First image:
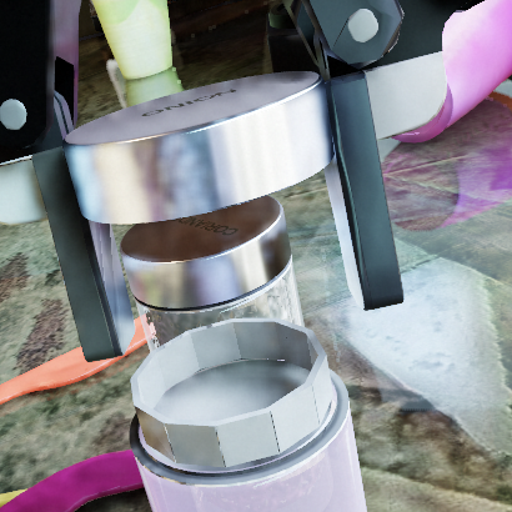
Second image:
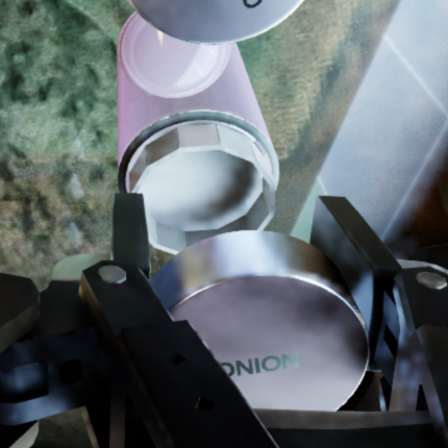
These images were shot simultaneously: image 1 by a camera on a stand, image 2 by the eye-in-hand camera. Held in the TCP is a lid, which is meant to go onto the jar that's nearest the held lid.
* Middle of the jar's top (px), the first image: [224, 366]
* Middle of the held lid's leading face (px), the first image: [204, 179]
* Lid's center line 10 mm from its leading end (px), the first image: [192, 120]
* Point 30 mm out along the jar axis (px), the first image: [188, 221]
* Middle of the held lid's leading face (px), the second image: [243, 315]
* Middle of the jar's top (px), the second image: [202, 204]
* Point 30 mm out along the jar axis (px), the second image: [218, 296]
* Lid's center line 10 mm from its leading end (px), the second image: [253, 353]
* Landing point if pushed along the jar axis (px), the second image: [219, 201]
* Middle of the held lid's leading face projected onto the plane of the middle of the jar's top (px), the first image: [246, 359]

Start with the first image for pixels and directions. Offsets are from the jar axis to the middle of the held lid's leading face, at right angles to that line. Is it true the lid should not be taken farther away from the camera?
Yes

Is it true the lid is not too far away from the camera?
No

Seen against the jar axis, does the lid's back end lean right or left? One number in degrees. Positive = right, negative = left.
0.9

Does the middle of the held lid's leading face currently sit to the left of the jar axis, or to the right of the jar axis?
Right

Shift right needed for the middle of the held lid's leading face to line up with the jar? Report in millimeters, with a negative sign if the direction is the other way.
-4.3

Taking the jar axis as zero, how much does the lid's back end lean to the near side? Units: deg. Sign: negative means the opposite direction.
-5.5

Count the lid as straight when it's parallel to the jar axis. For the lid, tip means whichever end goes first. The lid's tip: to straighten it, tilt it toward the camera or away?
Away, by 5.5°.

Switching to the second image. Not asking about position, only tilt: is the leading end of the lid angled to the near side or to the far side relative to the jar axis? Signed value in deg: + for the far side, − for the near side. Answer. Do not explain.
5.3

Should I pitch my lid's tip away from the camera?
No.

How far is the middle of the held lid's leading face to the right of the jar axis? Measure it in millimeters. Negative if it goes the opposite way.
4.4

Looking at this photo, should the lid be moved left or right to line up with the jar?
It should be moved left.
